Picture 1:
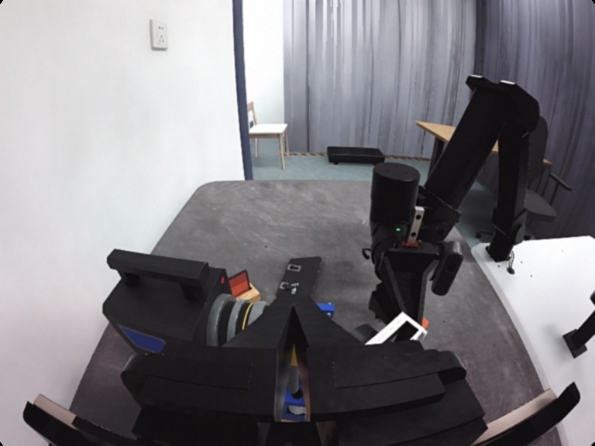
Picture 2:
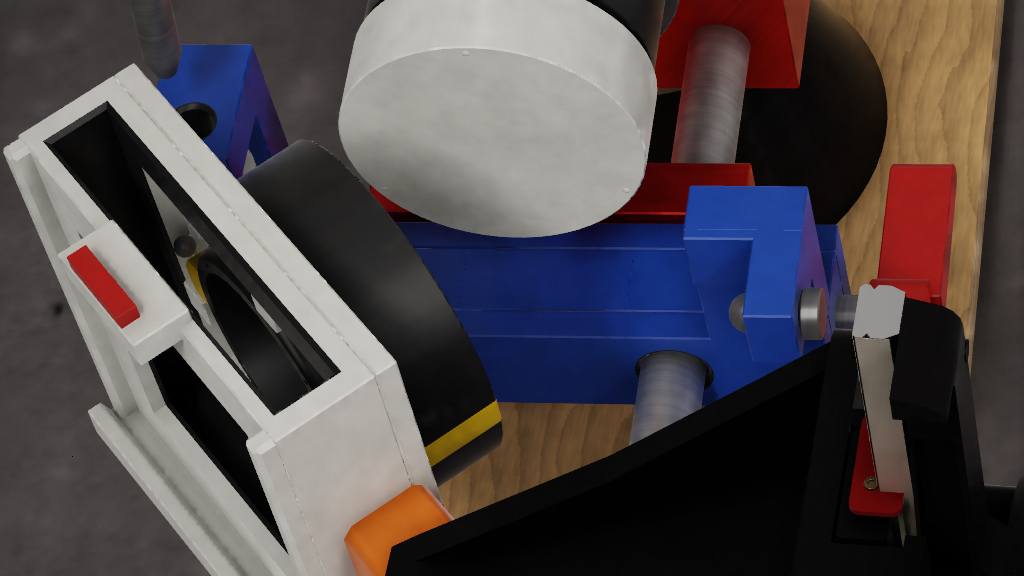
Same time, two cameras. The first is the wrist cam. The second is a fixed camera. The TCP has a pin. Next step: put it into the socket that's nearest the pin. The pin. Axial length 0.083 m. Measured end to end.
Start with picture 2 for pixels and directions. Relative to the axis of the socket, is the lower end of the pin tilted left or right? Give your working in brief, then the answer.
Lower end at (165, 70)
10 mm back along its center line: (157, 34)
If it were straight, that would be at (152, 34)
The difference has a component of 5.2 px right
At about 5.82 px/mm, that's 5.2 / 5.82 = 0.9 mm
Its top leans asin(0.9 / 10) = 5° that way, so its lower end points left
Answer: left
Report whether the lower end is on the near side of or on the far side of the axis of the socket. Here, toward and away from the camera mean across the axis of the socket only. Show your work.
Picture 2: lower end at (165, 70), socket at (191, 123)
Picture 1: lower end at (293, 391), socket at (297, 393)
Let g be the gap along the axis, d the offset away from picture 2's camera, and s the offset to the right in picture 2
s ≈ -0.9 mm
In picture 2 it looks 10.1 mm out along the axis: 0.66 g + 0.75 d = 10.1
In picture 1 it looks -2.6 mm across the axis (right is positive): -0.95 d - 0.31 s = -2.6
Solving: g = 11.9 mm, d = 3.0 mm
Answer: far side
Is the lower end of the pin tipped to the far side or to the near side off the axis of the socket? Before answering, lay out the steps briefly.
If it were straight, the pin would be seen about 42° from end-on
It's seen about 40° from end-on
Its top leans 42 - 40 = 2° to the near side, so its lower end points to the far side
Answer: far side
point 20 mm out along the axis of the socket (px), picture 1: (296, 385)
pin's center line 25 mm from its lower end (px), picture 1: (293, 376)
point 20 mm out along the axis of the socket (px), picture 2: (163, 51)
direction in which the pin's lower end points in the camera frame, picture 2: [0.07, 0.58, 0.81]
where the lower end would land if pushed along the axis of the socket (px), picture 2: (182, 113)
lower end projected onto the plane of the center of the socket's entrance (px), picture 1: (293, 395)
